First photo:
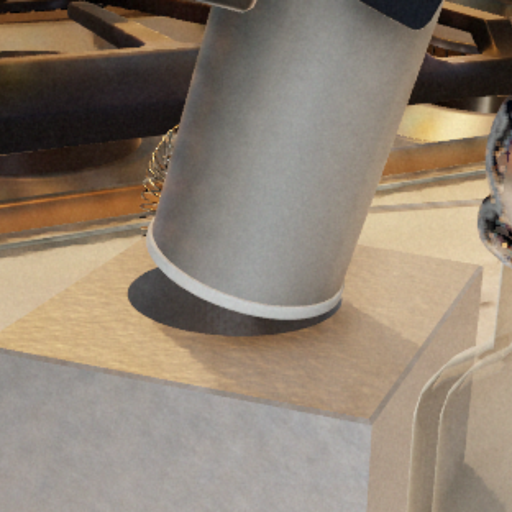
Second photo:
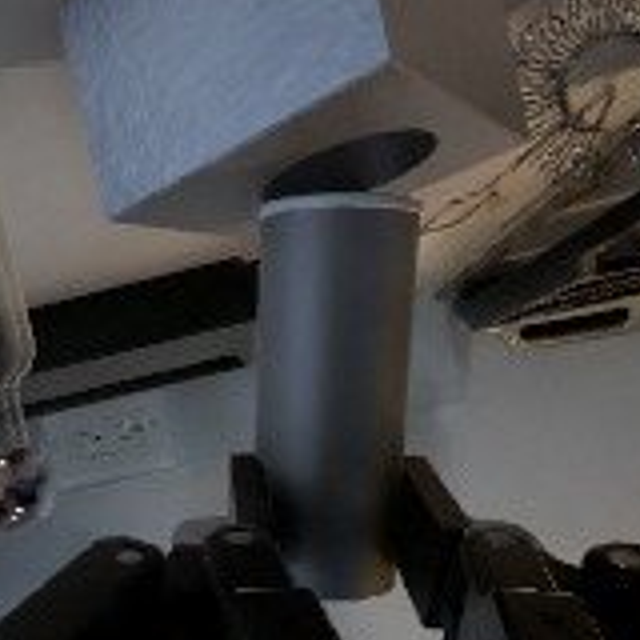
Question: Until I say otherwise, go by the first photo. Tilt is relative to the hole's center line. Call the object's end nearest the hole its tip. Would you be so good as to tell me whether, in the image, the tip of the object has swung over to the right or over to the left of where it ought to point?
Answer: It has swung 14° over to the left.
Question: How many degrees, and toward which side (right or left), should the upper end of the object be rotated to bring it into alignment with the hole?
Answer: 14° to the left
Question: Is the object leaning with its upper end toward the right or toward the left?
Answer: Its upper end is leaning toward the right.
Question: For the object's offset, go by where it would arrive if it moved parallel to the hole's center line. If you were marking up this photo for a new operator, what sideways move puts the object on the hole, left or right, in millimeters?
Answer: Left, 1.5 mm
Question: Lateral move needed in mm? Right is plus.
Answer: -1.5 mm
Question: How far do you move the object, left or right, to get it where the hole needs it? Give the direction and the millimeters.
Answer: 1.5 mm left
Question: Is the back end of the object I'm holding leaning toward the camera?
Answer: Yes.
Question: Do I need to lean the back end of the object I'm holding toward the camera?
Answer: No.
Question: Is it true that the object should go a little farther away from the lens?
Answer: Yes
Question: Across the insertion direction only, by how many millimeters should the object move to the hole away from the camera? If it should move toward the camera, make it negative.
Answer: +2.6 mm
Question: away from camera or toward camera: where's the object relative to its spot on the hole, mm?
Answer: toward camera, 2.6 mm
